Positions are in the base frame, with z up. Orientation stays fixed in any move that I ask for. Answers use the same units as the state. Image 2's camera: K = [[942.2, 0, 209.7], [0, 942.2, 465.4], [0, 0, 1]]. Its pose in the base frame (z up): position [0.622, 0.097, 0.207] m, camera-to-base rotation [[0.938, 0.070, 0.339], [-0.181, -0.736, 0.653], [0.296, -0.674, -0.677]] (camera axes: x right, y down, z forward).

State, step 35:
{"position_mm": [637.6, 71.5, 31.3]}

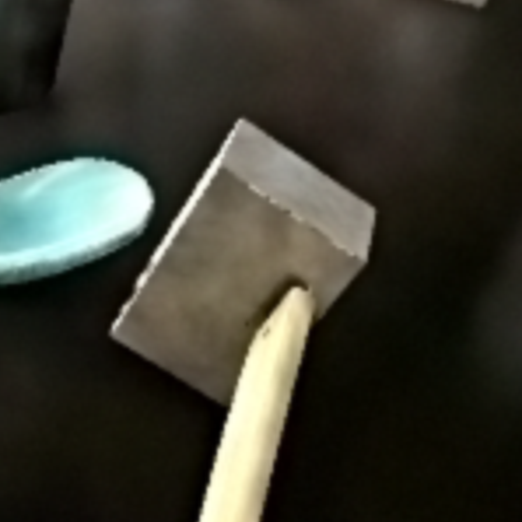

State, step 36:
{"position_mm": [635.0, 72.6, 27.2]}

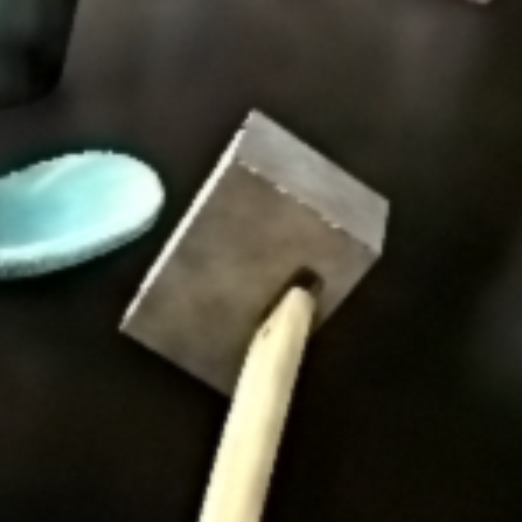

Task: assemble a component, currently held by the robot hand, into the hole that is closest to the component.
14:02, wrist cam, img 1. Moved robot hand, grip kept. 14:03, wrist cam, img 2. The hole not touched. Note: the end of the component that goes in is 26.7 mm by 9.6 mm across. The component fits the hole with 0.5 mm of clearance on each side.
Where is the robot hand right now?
[635.0, 72.6, 27.2]

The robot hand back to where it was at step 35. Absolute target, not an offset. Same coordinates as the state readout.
[637.6, 71.5, 31.3]
